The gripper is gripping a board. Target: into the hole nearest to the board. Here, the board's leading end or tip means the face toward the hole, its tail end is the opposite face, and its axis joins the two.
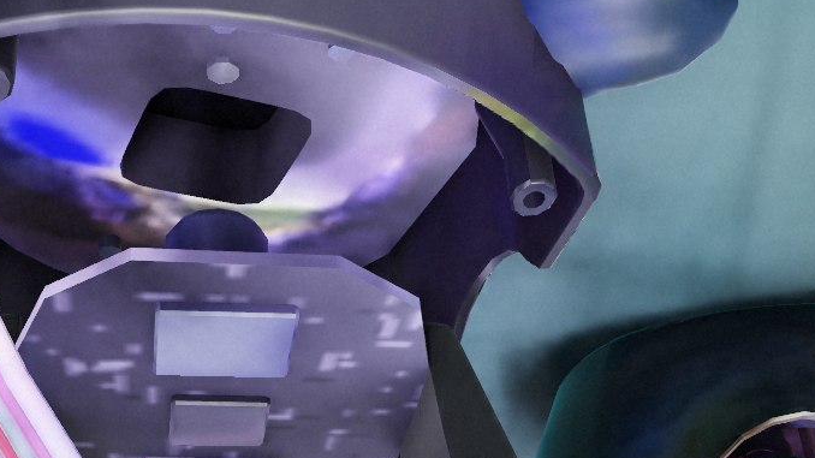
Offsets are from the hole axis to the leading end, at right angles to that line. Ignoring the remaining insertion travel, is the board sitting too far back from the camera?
No.
